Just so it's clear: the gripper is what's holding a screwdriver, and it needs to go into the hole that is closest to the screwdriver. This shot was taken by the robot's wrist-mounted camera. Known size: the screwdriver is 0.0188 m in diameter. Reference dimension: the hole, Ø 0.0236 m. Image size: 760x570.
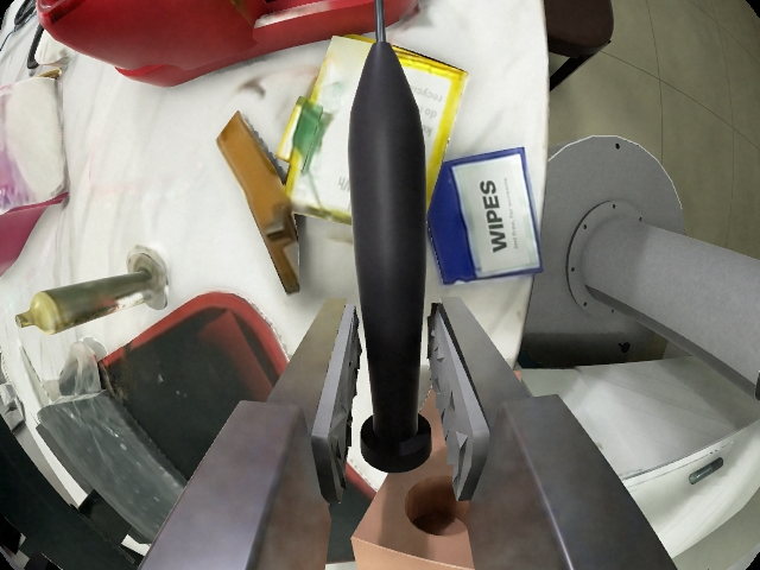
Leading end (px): [396, 451]
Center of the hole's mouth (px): [443, 503]
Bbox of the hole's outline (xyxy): [404, 475, 482, 536]
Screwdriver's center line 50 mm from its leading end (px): [390, 269]
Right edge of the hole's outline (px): [482, 504]
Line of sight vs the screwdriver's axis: 42 degrees
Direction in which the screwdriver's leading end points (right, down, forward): [0.05, 0.95, 0.31]
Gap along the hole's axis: 21.0 mm
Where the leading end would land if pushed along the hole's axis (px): [395, 495]
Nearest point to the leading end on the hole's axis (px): [451, 460]
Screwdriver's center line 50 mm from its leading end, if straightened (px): [395, 268]

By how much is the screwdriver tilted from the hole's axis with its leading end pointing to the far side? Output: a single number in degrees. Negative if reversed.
+1

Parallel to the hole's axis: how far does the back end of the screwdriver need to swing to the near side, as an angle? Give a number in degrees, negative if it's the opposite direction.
-1

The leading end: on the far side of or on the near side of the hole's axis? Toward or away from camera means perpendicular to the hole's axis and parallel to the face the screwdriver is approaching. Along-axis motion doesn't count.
Far side

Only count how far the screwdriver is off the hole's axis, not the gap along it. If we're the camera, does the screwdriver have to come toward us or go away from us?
toward us

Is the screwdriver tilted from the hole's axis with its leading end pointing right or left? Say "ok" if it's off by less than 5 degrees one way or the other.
ok
